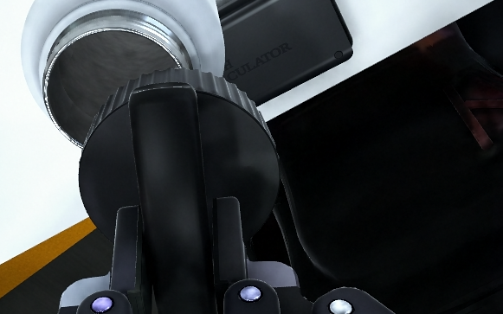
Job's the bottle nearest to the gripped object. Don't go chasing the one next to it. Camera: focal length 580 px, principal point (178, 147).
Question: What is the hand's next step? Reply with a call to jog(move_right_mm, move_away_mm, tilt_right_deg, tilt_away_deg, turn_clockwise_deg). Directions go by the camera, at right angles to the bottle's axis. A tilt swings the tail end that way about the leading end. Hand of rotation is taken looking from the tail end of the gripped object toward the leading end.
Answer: jog(-24.6, -11.3, 1, 4, 0)
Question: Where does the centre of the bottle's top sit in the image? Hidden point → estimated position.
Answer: (117, 97)
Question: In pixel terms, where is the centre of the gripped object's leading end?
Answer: (178, 153)
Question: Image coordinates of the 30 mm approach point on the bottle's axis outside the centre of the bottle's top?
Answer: (110, 136)
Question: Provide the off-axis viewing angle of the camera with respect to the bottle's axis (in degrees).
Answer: 27 degrees
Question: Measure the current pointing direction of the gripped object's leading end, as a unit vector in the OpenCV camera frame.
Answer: [-0.01, -0.46, 0.89]
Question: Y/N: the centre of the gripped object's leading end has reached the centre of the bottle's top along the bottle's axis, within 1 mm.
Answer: No
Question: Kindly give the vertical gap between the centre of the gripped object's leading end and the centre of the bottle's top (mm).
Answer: 20.5 mm
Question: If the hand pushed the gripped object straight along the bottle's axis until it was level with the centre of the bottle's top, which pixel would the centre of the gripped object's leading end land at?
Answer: (177, 126)
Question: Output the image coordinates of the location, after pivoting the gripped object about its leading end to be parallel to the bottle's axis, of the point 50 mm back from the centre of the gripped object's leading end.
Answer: (181, 242)
